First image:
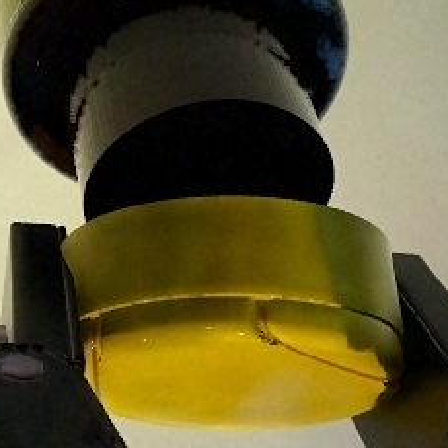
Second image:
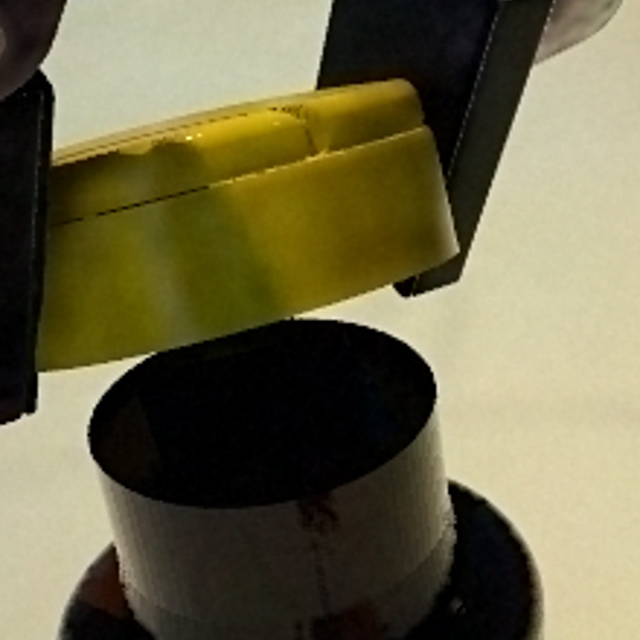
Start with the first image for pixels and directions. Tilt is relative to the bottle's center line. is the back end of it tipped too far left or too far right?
left

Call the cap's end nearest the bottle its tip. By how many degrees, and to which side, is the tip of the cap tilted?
11.6° to the right

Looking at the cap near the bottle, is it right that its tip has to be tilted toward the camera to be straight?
No

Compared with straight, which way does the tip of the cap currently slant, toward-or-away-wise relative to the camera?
Toward the camera

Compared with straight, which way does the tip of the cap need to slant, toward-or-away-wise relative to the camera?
Away from the camera
